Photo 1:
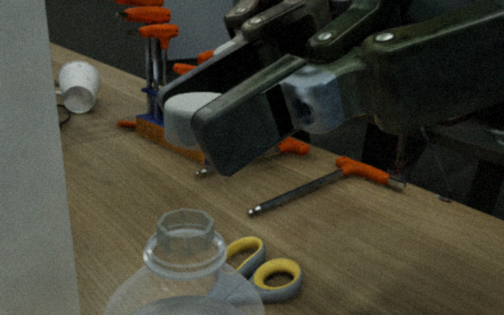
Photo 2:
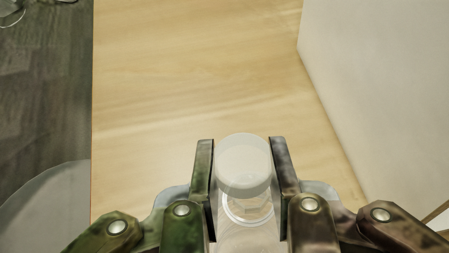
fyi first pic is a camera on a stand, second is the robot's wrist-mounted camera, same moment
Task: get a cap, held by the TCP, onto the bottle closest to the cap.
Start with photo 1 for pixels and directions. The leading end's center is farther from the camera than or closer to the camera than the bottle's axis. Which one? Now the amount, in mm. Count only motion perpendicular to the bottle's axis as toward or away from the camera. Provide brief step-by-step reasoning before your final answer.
Photo 1: leading end at (204, 135), bottle at (186, 222)
Photo 2: leading end at (243, 170), bottle at (250, 190)
Let g be the gap along the axis, d the offset away from photo 1's camera, and s the offset to the right in photo 1
s ≈ 5.8 mm
In photo 1 it looks 27.3 mm out along the axis: 0.85 g + 0.52 d - 0.01 s = 27.3
In photo 2 it looks -2.9 mm across the axis (right is positive): 0.93 d - 0.36 s = -2.9
Solving: g = 32.7 mm, d = -0.9 mm
Final answer: closer, 0.9 mm
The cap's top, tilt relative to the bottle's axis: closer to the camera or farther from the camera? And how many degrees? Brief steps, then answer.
Leading end at (204, 135)
10 mm back along its center line: (205, 105)
If it were straight, that would be at (205, 105)
The difference has a component of 0.1 px closer to the camera
At about 0.9 px/mm, that's 0.1 / 0.9 = 0.1 mm
Its top leans asin(0.1 / 10) = 1° that way, so its leading end points farther from the camera
Final answer: closer, 1 deg
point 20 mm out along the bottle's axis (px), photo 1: (186, 170)
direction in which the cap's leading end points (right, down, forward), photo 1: [-0.06, 0.92, 0.40]
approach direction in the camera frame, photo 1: [-0.06, 0.92, 0.38]
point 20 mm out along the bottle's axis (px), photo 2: (250, 173)
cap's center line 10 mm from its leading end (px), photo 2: (242, 159)
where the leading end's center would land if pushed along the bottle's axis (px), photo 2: (244, 199)
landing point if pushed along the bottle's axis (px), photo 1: (202, 223)
